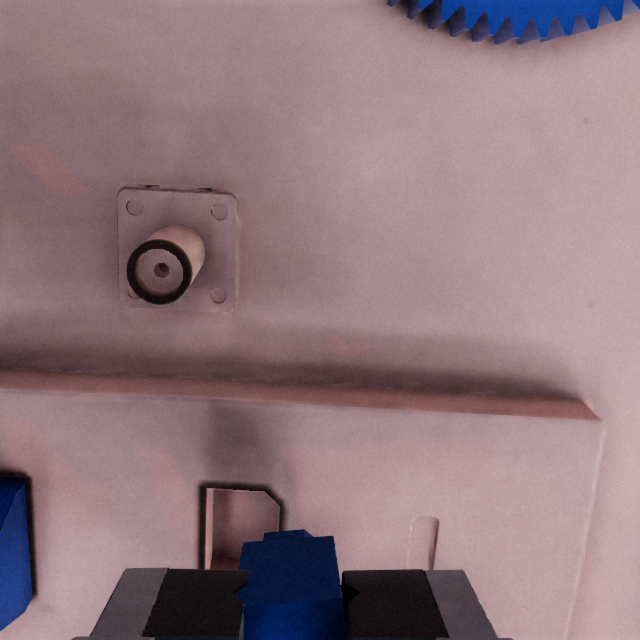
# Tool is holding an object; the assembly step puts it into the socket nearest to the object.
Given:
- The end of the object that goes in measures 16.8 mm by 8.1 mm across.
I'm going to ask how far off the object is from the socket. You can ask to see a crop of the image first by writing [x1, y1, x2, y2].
[190, 370, 460, 640]
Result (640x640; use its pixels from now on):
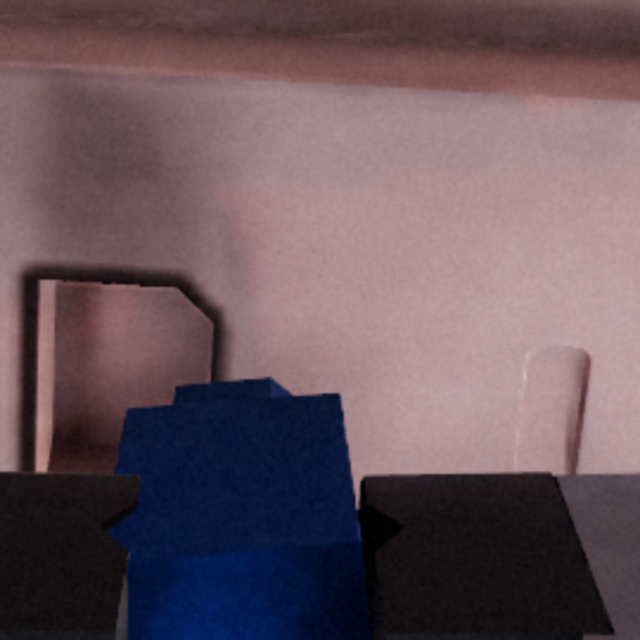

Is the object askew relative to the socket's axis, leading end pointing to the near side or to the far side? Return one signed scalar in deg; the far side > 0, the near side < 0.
10

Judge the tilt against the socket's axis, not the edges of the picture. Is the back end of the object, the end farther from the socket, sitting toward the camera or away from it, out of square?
Toward the camera

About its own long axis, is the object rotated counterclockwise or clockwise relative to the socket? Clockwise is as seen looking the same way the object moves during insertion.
Counterclockwise

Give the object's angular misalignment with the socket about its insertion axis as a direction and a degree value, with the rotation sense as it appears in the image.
anticlockwise 8 deg

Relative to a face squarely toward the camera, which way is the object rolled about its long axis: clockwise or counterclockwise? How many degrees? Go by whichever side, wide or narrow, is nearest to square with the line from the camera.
Counterclockwise, 6 degrees
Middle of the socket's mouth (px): (121, 421)
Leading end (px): (252, 511)
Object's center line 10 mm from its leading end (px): (251, 598)
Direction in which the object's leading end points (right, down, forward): [-0.03, -0.10, 0.99]

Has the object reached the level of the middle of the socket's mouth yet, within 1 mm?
No
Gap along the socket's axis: 9 mm
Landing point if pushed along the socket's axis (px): (253, 422)
